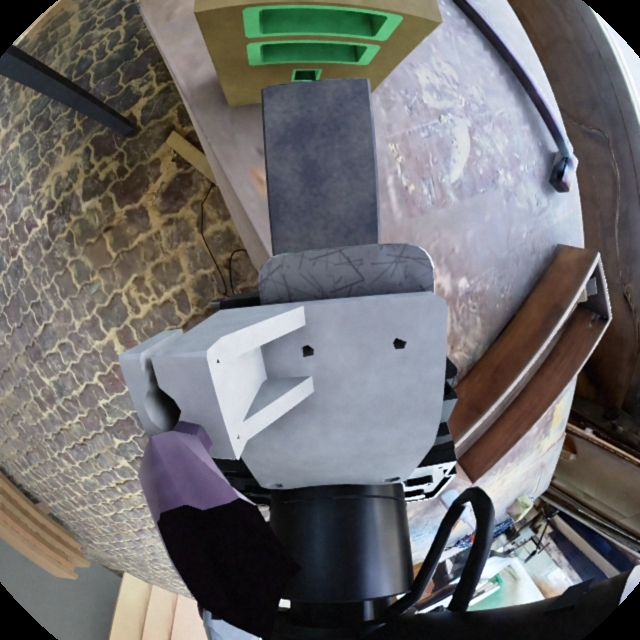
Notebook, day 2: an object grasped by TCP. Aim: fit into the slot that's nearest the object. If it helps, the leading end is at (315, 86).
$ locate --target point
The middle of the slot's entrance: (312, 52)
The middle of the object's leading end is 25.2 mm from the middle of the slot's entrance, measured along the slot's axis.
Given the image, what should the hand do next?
Roll the object 14 degrees clockwise, as seen from its back end. Then guide it straight in.
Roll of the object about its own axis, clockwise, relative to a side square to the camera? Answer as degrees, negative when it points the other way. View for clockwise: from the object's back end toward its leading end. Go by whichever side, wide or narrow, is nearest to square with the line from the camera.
-4
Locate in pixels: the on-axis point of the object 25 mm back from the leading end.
(318, 124)
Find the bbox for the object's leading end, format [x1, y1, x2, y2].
[260, 76, 369, 99]
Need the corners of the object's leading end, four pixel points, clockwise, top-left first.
(260, 86), (369, 76), (366, 90), (269, 99)
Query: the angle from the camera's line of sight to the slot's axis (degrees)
57
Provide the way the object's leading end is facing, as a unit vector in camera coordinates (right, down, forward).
[-0.06, -0.93, -0.36]
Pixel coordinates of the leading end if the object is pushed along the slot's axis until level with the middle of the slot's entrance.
(312, 52)
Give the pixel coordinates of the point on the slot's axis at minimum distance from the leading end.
(316, 86)
